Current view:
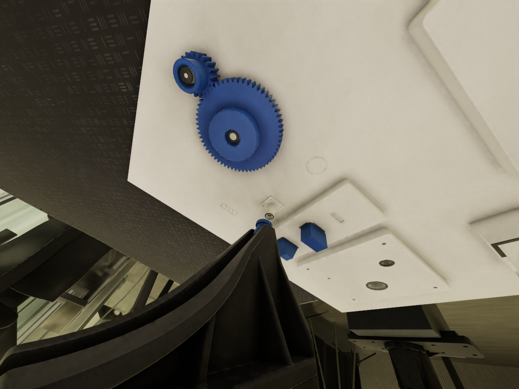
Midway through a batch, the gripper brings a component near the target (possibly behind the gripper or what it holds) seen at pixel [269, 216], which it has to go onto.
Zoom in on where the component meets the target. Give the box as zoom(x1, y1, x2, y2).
zoom(220, 180, 320, 280)
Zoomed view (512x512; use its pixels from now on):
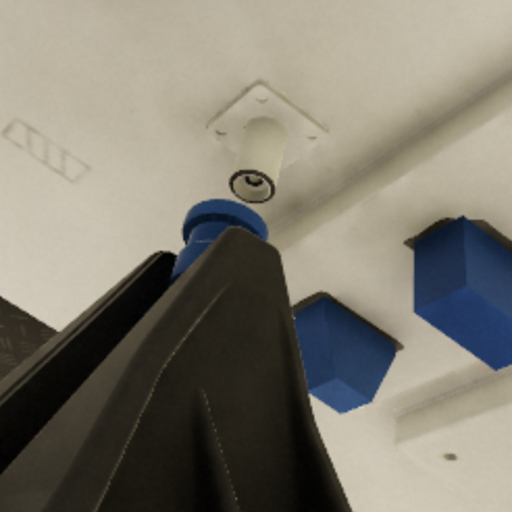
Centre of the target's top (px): [251, 188]
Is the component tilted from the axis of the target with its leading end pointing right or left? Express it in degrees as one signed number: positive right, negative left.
0
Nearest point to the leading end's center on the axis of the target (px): [242, 224]
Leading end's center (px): [226, 226]
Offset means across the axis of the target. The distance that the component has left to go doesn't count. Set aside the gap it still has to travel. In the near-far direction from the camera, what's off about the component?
It's too far from the camera.
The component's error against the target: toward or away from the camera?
Away
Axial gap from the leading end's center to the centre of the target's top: 8.6 mm
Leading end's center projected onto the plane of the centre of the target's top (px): [236, 190]
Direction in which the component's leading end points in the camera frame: [0.22, -0.61, 0.76]
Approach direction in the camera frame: [0.22, -0.61, 0.76]
